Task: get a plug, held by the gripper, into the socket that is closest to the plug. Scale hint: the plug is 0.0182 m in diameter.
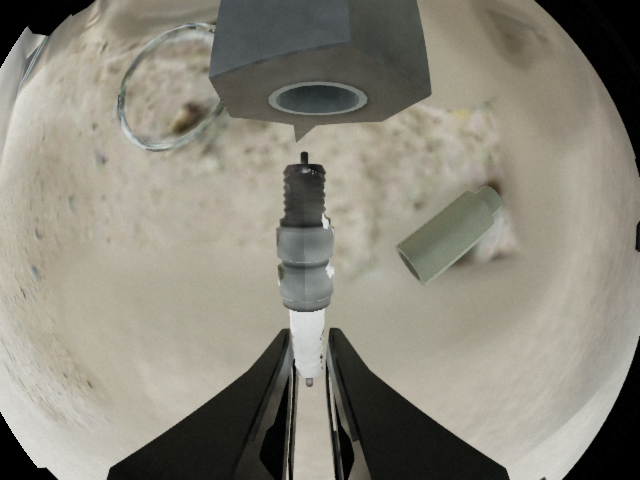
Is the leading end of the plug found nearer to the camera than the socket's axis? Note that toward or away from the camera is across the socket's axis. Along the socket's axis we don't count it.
no
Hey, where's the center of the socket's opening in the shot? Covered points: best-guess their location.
[317, 101]
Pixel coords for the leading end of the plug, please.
[304, 151]
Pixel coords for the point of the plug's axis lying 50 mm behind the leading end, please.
[306, 304]
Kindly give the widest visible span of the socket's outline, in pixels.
84 px
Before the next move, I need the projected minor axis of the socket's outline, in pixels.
28 px
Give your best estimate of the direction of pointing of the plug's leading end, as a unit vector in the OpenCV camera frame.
[0.00, -0.98, -0.20]
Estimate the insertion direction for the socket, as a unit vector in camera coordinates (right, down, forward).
[-0.01, -0.98, -0.20]
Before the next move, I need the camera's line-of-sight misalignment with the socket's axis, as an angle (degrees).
70°
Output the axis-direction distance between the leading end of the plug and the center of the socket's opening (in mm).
12.1 mm
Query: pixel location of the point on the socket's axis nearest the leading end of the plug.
[318, 144]
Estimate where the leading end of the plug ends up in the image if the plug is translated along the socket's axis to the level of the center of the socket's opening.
[304, 113]
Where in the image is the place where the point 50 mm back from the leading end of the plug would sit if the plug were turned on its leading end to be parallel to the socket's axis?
[306, 304]
